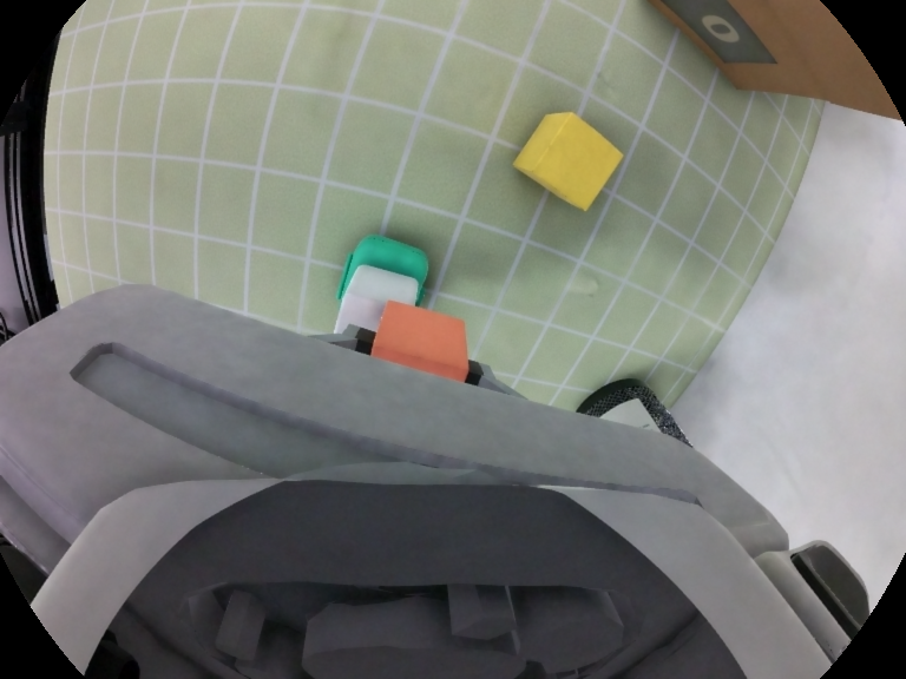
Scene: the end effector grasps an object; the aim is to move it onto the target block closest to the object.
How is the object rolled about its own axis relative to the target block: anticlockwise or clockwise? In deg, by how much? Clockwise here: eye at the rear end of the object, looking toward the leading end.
4 deg anticlockwise
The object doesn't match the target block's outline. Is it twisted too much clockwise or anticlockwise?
anticlockwise
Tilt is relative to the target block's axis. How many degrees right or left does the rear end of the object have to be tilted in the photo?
6° right.
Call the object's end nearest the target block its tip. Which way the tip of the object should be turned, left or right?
It should be turned to the left.
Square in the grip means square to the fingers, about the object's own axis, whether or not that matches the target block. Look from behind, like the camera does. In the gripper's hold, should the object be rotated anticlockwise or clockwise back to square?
It should be rotated clockwise by 4 degrees.
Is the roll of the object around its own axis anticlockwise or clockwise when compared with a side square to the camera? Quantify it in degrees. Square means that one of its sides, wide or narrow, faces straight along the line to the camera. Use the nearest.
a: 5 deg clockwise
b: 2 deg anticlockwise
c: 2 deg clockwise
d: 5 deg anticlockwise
a
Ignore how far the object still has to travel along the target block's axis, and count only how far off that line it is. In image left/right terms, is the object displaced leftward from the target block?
No
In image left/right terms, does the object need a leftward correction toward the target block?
Yes
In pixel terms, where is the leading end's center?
(417, 342)
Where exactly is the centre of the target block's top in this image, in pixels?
(370, 331)
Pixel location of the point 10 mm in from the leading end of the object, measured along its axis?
(415, 355)
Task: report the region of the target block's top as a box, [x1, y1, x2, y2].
[330, 291, 415, 366]
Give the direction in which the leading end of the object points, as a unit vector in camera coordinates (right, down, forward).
[0.01, -0.55, 0.84]
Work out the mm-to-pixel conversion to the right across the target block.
2.2
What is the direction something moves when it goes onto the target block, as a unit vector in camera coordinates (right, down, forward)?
[-0.09, -0.55, 0.83]
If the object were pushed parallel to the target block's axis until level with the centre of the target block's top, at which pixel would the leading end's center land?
(417, 337)
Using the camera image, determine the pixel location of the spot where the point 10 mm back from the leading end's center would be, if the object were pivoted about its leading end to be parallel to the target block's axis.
(417, 355)
